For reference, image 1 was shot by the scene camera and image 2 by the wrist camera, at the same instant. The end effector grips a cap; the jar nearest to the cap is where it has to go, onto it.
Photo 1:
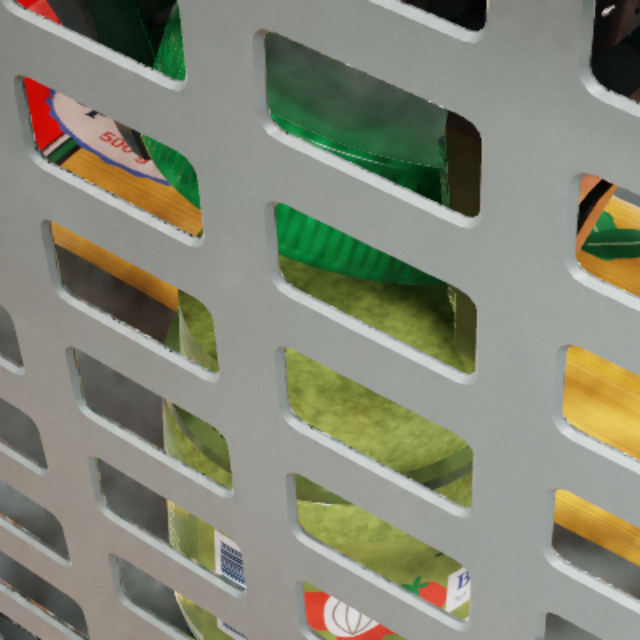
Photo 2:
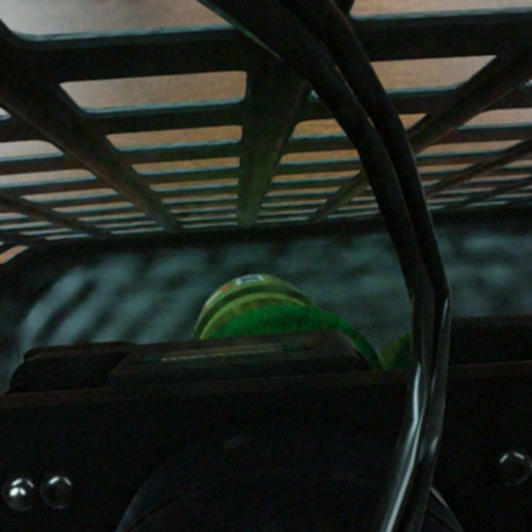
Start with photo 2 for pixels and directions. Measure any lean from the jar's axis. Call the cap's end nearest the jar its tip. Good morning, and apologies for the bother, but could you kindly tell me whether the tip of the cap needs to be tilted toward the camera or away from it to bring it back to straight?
Away
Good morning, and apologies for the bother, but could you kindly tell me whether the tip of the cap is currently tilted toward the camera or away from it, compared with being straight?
Toward
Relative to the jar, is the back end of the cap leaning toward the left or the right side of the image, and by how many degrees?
Toward the left side, 11 degrees
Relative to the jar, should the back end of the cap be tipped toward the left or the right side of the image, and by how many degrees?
Toward the right side, 11 degrees
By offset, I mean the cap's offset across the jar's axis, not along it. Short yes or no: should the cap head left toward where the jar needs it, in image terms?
Yes
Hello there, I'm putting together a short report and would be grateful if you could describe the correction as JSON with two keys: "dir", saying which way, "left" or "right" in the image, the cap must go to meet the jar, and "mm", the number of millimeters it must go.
{"dir": "left", "mm": 3.7}
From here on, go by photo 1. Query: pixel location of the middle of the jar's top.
(354, 281)
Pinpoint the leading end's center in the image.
(339, 165)
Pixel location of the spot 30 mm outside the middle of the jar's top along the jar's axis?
(358, 144)
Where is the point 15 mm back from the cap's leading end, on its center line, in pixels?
(366, 88)
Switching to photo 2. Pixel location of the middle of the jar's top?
(268, 373)
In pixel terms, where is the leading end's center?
(286, 393)
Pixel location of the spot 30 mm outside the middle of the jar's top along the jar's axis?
(276, 400)
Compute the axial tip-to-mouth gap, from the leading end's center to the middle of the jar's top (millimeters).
23.5 mm
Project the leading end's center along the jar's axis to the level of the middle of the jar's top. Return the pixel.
(278, 373)
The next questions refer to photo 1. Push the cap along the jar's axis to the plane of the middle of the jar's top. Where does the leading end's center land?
(336, 271)
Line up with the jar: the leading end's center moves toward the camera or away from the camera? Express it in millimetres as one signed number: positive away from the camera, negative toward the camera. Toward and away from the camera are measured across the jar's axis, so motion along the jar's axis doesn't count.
-2.5
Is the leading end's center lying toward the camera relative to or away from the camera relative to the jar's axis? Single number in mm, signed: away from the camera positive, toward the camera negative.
+2.5
